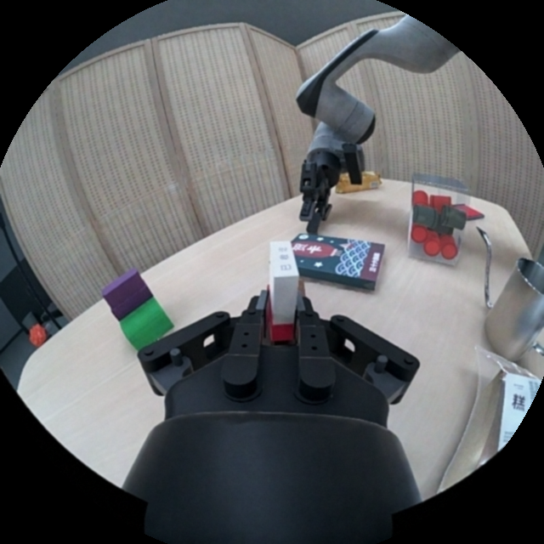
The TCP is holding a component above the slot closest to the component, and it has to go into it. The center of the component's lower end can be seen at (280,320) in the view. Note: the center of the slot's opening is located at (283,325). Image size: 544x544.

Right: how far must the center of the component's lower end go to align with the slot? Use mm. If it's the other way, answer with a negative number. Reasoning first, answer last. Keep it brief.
Lower end at (280,320), slot at (283,325)
Gap along the axis ≈ 6.9 mm
Pushed straight in, it lands at (281,325)
Its miss has a component of 1.1 px left
Scale that way ≈ 1.19 px/mm
Offset = 1.1 / 1.19 = 0.9 mm
So: +0.9

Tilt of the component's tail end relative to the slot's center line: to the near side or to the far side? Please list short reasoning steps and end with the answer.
If it were straight, the component would be seen about 43° from end-on
It's seen about 34° from end-on
Its tail end leans 43 - 34 = 9° to the near side, so its lower end points to the far side
So: Near side

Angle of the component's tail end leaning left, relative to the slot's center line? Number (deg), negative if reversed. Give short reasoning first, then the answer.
Lower end at (280,320)
50 mm back along its center line: (282,275)
If it were straight, that would be at (267,270)
The difference has a component of 13.0 px right
At about 1.54 px/mm, that's 13.0 / 1.54 = 8.4 mm
Its tail end leans asin(8.4 / 50) = 10° that way, so its lower end points left
So: -10

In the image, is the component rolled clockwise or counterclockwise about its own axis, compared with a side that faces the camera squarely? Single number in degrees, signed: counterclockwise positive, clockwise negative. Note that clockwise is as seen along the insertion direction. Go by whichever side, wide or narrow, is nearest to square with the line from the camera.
+8

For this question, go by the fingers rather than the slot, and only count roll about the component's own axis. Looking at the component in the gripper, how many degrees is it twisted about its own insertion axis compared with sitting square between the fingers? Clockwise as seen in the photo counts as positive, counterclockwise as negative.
-7°

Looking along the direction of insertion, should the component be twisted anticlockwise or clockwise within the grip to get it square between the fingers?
clockwise

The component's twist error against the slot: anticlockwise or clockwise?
The twist error is anticlockwise.

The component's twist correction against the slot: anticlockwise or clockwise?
The twist correction is clockwise.

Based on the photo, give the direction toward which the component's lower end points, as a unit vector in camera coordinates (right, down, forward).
[0.01, 0.74, 0.67]

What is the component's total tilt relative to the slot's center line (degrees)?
14 degrees
